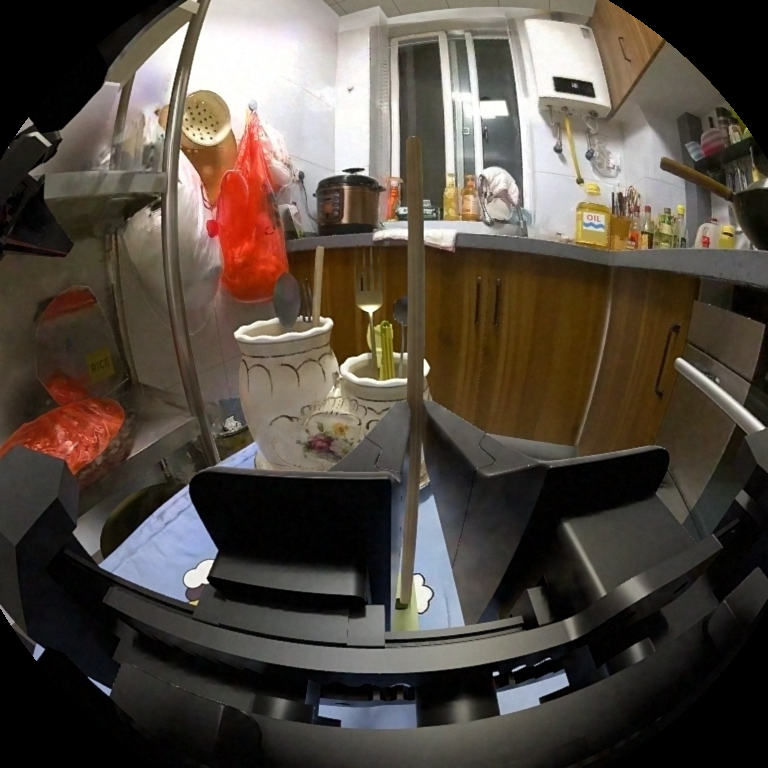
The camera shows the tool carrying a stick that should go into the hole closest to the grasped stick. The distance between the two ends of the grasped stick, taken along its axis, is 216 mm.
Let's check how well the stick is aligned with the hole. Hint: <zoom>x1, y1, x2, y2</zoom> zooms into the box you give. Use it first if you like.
<zoom>360, 560, 460, 660</zoom>
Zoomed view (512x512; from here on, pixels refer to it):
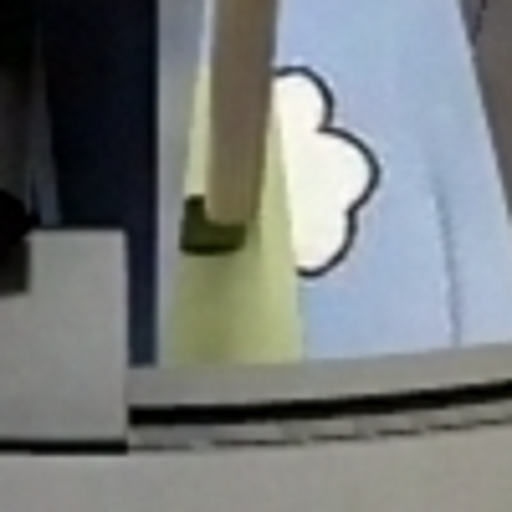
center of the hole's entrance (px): (209, 224)
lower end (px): (232, 204)
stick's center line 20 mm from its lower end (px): (238, 115)
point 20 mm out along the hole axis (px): (213, 146)
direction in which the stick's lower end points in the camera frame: [0.01, 0.94, 0.33]
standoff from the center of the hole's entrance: 1.9 mm
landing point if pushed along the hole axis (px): (231, 211)
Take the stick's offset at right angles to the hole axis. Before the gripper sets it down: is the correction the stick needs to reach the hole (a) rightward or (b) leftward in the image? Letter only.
b
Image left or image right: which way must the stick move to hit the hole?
Image left
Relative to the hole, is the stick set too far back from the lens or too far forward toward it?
Too far back from the lens, 1.9 mm.
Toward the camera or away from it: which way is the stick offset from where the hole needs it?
Away
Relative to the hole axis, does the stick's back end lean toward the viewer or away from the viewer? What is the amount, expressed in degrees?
4° away
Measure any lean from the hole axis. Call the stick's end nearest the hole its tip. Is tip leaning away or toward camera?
toward
